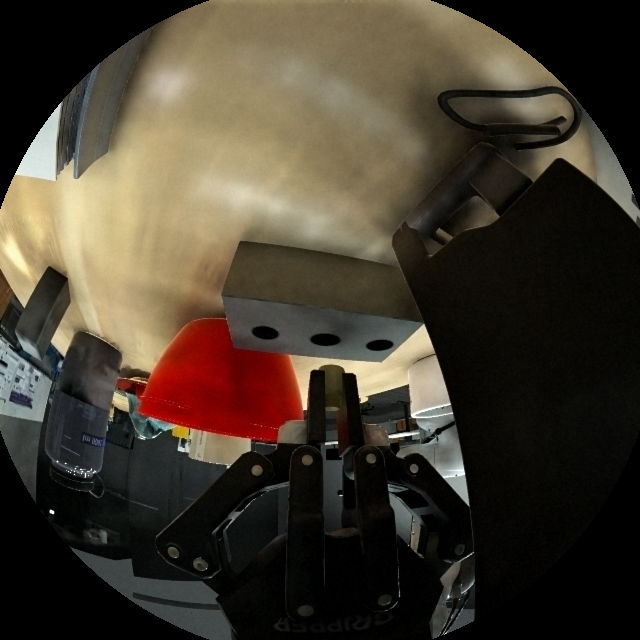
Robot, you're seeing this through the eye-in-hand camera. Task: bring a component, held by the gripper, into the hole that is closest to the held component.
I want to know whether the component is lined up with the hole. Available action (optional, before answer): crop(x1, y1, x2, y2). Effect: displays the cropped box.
crop(270, 310, 380, 420)
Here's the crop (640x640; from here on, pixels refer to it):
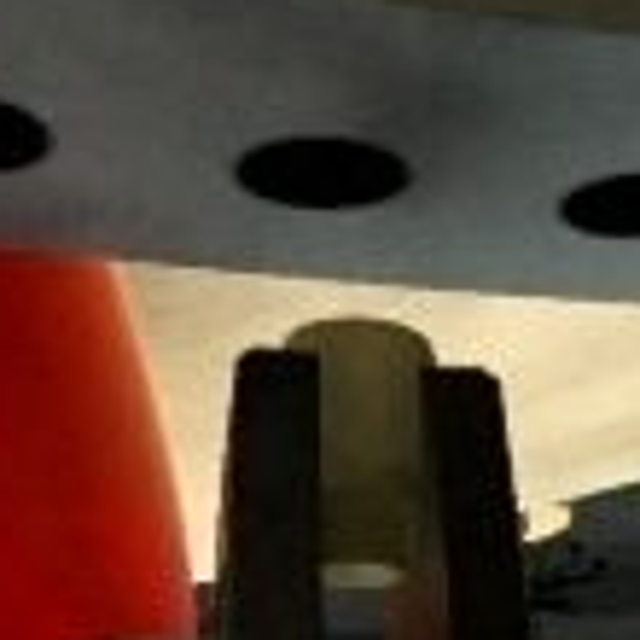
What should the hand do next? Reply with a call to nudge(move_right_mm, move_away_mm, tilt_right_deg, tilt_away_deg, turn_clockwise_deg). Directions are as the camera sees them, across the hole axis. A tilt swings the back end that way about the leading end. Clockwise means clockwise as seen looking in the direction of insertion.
nudge(-3.0, -8.6, 1, 7, 0)
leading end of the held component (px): [357, 342]
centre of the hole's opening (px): [322, 175]
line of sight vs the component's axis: 62 degrees
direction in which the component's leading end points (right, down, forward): [0.03, -0.77, 0.64]
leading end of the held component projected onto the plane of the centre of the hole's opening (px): [356, 216]
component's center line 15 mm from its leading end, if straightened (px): [359, 506]
